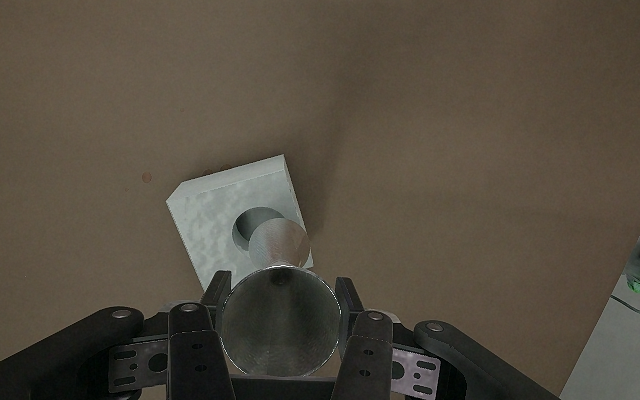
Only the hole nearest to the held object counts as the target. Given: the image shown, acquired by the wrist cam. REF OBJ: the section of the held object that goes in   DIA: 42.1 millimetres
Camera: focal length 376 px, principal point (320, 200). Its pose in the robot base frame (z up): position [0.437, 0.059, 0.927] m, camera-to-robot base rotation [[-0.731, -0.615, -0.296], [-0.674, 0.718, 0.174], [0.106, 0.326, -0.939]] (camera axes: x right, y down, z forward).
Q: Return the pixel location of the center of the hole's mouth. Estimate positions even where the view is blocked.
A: (261, 234)

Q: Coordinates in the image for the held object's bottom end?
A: (279, 248)

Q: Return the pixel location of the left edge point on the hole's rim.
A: (232, 233)

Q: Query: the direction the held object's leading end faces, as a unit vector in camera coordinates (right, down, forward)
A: [-0.11, -0.13, 0.98]

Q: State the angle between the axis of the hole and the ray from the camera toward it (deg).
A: 24

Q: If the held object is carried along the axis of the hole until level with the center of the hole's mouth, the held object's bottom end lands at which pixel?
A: (279, 232)

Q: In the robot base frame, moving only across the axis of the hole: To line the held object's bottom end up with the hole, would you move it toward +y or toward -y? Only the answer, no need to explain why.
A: +y

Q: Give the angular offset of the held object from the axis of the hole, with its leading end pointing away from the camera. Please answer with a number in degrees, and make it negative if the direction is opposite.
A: +12

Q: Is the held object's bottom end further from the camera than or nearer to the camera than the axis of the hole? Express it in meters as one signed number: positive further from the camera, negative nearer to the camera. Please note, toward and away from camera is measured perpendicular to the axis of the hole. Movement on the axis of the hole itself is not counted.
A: -0.0015

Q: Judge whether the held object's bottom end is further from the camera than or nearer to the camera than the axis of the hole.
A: Nearer

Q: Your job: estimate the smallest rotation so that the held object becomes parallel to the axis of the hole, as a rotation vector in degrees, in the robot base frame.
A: [-9, -7, 0]

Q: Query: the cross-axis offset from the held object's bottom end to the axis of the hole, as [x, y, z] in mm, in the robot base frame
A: [9.6, 9.3, 0.0]
